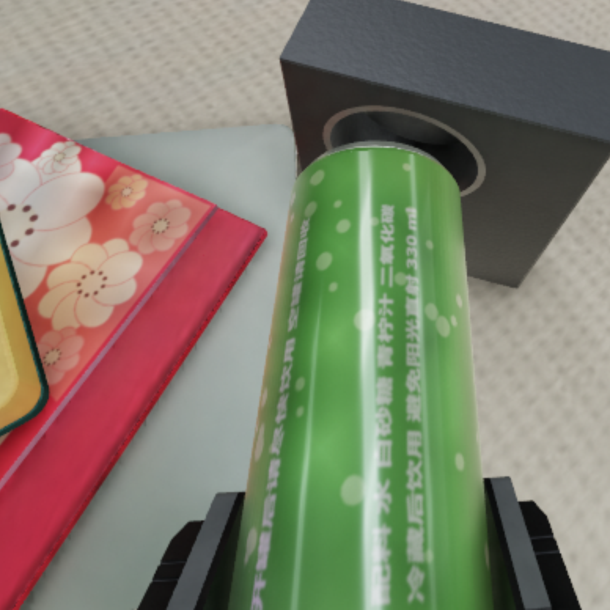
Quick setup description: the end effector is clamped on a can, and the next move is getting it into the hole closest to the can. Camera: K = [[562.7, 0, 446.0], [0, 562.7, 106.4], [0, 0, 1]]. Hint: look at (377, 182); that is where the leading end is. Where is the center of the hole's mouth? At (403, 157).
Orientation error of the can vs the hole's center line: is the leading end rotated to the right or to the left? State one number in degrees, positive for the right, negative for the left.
-14
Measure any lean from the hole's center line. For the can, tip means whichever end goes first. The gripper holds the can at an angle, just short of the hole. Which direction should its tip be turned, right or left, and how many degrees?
Right, 14 degrees
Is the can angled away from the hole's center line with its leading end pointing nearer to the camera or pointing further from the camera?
Further
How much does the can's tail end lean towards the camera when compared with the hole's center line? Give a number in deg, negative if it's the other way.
8
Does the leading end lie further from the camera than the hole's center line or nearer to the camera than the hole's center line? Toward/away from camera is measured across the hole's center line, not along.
Nearer
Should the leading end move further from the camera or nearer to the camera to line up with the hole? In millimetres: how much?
17.6 mm further
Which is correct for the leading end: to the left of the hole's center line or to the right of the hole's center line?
Left
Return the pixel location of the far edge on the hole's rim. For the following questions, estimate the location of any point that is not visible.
(392, 190)
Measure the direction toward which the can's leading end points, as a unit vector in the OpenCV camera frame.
[-0.05, -0.75, 0.66]
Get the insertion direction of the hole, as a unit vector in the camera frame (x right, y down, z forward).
[0.22, -0.78, 0.59]
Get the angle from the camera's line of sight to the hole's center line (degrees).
60
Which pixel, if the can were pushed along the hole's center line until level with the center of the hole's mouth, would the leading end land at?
(395, 130)
